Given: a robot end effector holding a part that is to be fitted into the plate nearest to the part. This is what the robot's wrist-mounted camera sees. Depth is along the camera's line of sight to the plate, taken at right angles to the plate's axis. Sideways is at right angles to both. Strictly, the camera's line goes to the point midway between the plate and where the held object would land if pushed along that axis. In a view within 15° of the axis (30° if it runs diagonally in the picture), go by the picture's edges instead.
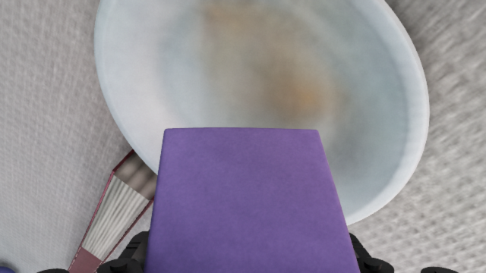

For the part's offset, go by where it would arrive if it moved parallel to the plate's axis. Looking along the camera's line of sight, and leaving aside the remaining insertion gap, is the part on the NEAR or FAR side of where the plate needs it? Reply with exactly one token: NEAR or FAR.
FAR
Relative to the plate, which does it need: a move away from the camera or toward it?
toward
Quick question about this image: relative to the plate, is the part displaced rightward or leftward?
It's displaced rightward.
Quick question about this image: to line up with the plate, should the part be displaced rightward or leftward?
It should be displaced leftward.
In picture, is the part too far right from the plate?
Yes
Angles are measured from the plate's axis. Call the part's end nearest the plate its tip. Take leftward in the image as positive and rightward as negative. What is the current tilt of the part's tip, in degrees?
26°
